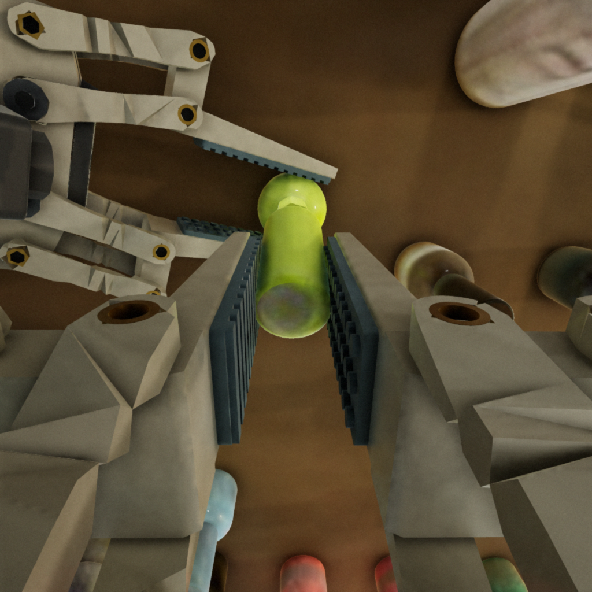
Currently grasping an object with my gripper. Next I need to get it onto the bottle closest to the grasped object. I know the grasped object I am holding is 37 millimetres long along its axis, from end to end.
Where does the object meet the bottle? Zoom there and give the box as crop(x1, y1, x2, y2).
crop(220, 150, 410, 340)
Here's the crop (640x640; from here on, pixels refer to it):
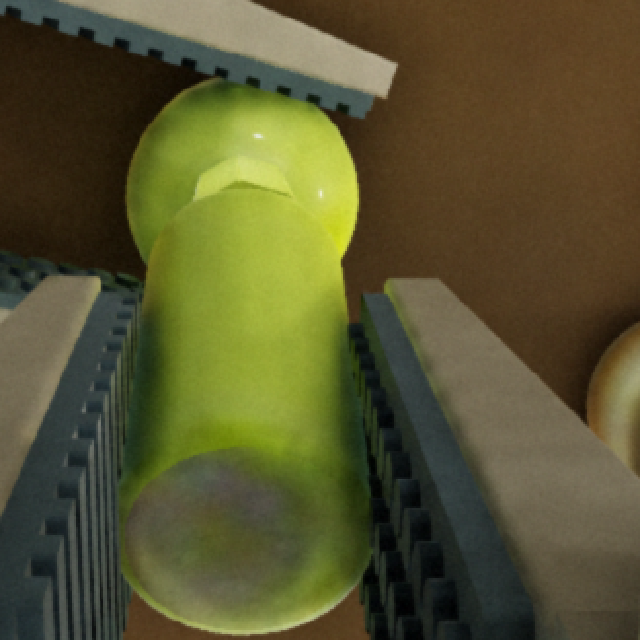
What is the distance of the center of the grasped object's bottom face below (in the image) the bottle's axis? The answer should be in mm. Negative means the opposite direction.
1
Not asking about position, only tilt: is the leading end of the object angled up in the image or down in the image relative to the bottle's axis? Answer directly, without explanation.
Up
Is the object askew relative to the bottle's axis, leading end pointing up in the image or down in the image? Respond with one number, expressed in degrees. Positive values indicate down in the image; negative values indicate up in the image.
-19
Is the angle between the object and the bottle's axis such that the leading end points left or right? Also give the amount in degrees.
Right, 1°
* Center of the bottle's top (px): x=246, y=247
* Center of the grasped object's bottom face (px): x=244, y=274
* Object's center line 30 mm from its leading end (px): x=243, y=482
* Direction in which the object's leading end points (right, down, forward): [0.00, -0.61, 0.80]
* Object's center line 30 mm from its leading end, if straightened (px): x=252, y=345
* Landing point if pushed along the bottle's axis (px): x=242, y=253
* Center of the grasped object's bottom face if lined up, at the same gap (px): x=249, y=268
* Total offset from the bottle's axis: 1 mm
